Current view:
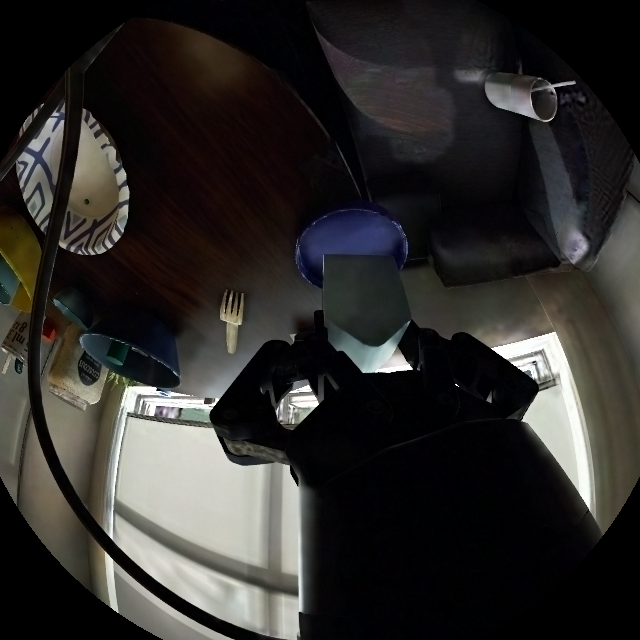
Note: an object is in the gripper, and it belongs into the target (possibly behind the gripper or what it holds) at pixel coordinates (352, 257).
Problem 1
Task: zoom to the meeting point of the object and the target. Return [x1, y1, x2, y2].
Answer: [180, 210, 460, 490]
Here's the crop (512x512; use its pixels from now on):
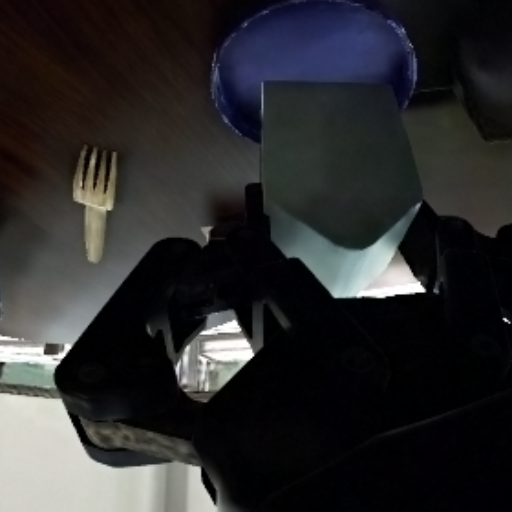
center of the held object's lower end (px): [320, 126]
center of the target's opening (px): [315, 86]
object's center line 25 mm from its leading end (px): [327, 172]
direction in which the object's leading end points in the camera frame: [-0.02, -0.82, 0.57]
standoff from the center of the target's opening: 21.7 mm
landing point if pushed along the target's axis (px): [316, 92]

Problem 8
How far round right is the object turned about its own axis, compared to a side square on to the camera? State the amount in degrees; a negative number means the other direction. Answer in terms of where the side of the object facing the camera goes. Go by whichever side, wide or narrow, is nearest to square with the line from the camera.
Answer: 13

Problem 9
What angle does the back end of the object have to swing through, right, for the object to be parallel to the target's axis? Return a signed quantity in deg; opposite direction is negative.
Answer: -1

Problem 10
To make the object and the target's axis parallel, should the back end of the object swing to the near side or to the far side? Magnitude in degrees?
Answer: 0 deg

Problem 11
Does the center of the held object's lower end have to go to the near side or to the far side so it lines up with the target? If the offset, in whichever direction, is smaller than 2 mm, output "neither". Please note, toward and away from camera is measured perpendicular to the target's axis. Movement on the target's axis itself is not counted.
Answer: near side
